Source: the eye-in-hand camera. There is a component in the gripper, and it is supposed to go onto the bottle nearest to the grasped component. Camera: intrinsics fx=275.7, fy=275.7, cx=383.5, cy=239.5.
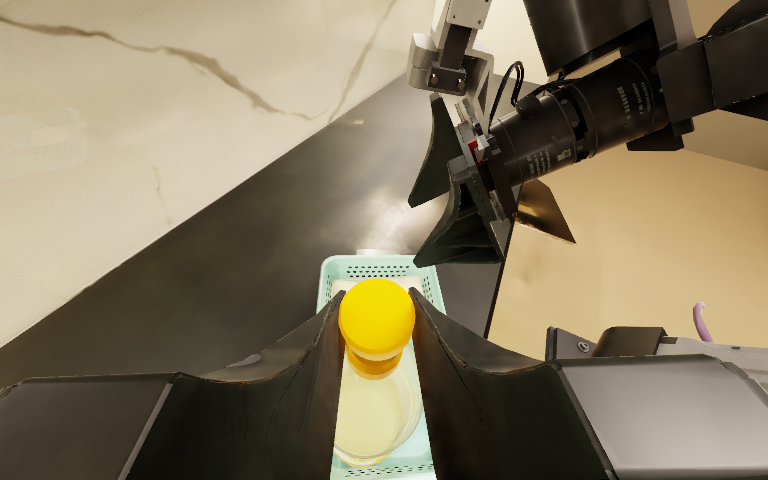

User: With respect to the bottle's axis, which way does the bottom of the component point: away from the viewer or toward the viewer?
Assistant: Away
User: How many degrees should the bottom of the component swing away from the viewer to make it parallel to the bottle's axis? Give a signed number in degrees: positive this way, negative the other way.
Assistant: -9
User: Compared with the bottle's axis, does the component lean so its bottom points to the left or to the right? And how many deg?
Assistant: 4 deg right
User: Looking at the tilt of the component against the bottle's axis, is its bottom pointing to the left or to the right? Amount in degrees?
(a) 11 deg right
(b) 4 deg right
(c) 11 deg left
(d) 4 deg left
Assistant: b
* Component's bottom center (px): (377, 323)
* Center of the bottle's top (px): (375, 338)
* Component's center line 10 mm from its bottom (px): (376, 316)
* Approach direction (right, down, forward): [-0.08, 0.66, 0.74]
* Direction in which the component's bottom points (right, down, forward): [0.01, 0.55, 0.84]
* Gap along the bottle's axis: 19.0 mm
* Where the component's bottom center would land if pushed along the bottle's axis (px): (375, 339)
